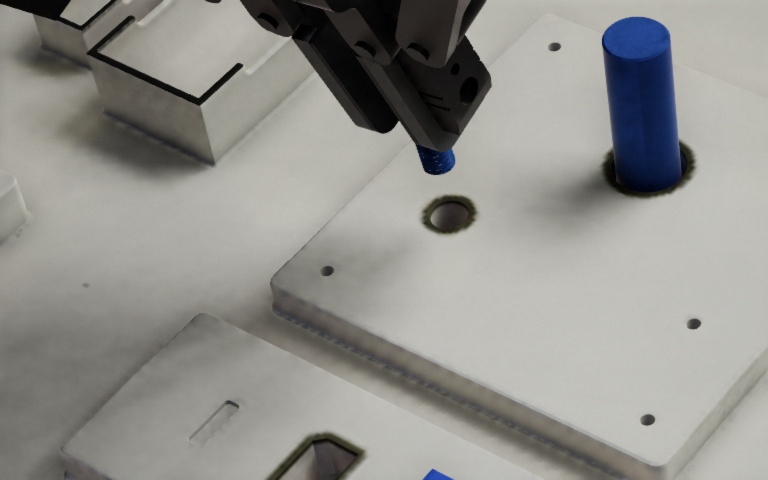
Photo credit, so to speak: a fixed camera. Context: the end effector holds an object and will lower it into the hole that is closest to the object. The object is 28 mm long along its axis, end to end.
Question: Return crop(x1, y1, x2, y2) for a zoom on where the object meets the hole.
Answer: crop(370, 120, 510, 260)
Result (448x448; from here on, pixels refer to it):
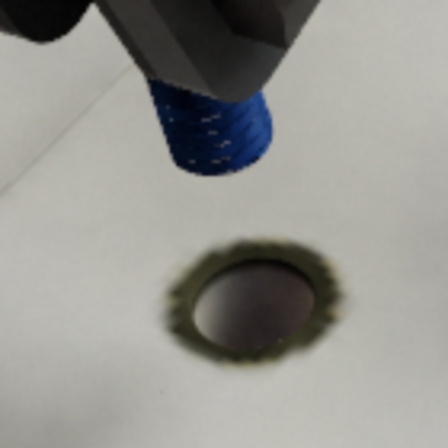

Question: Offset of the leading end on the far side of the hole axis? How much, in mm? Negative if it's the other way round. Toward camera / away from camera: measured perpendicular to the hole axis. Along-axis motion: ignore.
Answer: -1.7

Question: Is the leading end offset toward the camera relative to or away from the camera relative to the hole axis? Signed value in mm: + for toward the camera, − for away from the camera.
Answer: 1.7
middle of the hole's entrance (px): (252,302)
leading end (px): (223,143)
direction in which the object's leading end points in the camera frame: [0.23, 0.69, 0.68]
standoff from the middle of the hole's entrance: 17.7 mm
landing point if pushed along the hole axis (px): (252,318)
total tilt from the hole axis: 6 degrees
